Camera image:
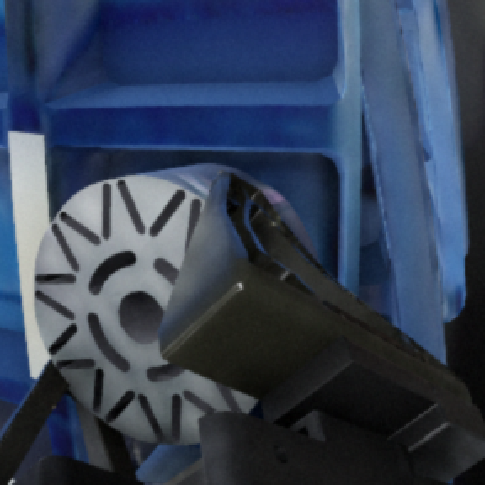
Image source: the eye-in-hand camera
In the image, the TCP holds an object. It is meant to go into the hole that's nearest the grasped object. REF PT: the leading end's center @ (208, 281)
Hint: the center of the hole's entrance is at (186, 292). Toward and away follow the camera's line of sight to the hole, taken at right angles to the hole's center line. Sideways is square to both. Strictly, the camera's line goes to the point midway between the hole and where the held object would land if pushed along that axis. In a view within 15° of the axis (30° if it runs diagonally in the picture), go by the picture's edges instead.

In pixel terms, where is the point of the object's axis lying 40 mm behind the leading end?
(142, 317)

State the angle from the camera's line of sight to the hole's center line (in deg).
31.6°

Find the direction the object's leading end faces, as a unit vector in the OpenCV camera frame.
[0.45, -0.13, 0.89]

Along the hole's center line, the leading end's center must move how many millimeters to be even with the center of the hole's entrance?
8 mm

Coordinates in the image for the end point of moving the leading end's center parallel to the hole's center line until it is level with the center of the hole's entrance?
(217, 273)

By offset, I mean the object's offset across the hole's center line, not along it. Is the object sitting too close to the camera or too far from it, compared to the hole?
Too close

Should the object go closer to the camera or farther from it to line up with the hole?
Farther

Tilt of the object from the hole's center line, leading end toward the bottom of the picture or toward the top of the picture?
down
